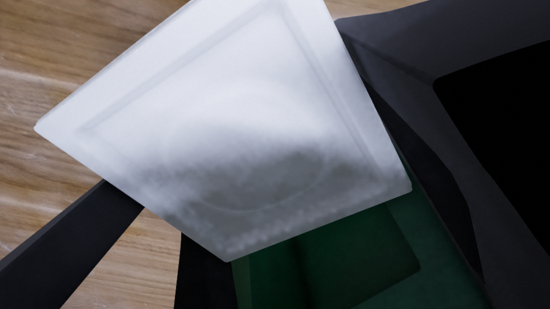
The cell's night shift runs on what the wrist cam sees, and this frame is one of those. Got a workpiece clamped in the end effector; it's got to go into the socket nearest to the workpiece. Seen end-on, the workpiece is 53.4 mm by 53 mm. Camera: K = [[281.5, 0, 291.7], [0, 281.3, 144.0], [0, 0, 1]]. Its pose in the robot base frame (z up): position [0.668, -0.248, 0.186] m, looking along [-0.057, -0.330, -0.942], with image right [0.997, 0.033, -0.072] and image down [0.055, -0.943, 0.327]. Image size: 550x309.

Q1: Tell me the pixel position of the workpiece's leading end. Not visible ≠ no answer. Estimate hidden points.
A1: (303, 161)
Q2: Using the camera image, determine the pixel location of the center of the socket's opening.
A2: (306, 230)
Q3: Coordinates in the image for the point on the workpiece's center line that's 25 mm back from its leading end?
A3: (258, 103)
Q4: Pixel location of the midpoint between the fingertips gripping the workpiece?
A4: (261, 91)
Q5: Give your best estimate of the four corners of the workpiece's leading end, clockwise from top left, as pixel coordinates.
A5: (244, 145), (360, 84), (416, 192), (225, 265)
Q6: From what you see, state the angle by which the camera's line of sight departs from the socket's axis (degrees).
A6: 45 deg
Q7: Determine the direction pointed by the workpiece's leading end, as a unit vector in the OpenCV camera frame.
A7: [0.51, 0.67, 0.54]
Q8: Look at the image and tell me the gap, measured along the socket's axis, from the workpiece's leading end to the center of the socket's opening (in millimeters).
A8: 15.1 mm
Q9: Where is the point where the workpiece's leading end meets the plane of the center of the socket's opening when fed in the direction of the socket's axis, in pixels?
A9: (330, 183)
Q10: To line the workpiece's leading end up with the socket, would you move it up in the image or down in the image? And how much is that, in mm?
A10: down, 17.9 mm
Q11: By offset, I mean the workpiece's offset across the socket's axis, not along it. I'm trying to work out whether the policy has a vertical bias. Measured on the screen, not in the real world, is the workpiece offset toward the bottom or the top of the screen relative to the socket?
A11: Top
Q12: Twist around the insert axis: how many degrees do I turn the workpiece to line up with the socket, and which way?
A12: 7°, counterclockwise
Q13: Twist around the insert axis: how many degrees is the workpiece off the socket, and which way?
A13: 7°, clockwise
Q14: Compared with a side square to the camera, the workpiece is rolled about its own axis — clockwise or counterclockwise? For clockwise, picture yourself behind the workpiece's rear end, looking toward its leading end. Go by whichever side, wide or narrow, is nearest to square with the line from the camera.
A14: clockwise
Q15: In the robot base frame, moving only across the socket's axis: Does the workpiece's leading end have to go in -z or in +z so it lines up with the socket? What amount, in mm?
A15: +z, 10.0 mm
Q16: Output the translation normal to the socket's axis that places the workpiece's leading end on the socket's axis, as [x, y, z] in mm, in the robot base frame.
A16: [-7.5, -13.2, 10.0]
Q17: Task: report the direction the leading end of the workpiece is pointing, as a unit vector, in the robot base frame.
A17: [0.52, -0.79, -0.32]
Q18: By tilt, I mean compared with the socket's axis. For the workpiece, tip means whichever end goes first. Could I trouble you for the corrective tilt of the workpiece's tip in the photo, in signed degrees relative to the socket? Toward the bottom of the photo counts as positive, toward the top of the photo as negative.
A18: -11°
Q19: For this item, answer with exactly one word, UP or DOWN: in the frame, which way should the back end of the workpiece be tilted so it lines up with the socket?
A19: DOWN
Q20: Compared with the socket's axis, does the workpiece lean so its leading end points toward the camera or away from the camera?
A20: away
